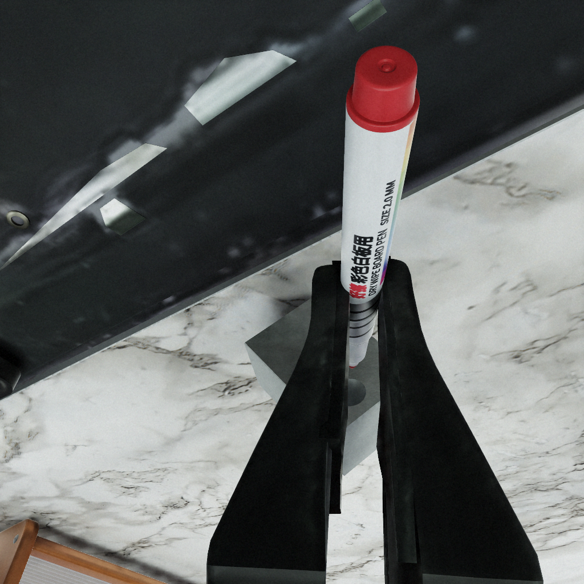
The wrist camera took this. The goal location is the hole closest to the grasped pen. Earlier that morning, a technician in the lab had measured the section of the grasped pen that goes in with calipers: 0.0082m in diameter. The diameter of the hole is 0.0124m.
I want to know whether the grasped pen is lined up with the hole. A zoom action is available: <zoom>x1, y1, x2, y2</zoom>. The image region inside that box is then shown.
<zoom>270, 280, 440, 450</zoom>
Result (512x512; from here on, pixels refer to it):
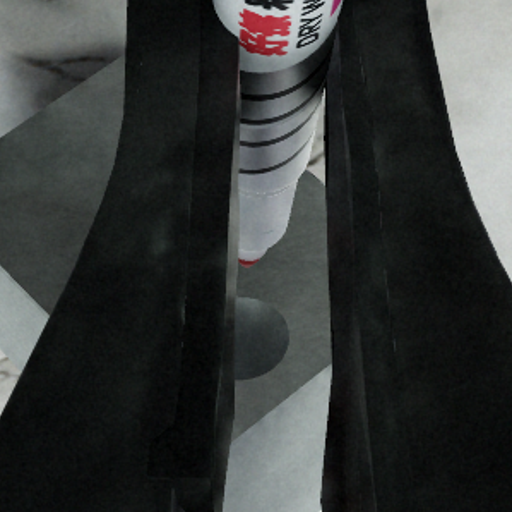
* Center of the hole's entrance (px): [239, 338]
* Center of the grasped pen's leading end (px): [246, 261]
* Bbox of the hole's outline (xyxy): [190, 297, 289, 380]
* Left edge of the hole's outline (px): [190, 345]
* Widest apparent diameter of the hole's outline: 99 px
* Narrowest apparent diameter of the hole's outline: 82 px
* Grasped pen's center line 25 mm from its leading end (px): [255, 187]
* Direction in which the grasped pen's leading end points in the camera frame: [0.06, 0.43, 0.90]
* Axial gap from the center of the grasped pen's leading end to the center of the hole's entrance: 15 mm
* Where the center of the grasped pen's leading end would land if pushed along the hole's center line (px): [258, 336]
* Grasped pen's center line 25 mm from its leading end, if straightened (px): [224, 121]

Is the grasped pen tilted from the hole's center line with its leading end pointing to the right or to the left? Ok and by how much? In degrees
5 deg left

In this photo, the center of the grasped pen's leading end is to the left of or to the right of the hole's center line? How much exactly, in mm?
2 mm right

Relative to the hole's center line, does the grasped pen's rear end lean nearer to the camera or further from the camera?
Nearer

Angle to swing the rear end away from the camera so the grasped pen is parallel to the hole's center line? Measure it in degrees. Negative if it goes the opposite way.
20
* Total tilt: 20 deg
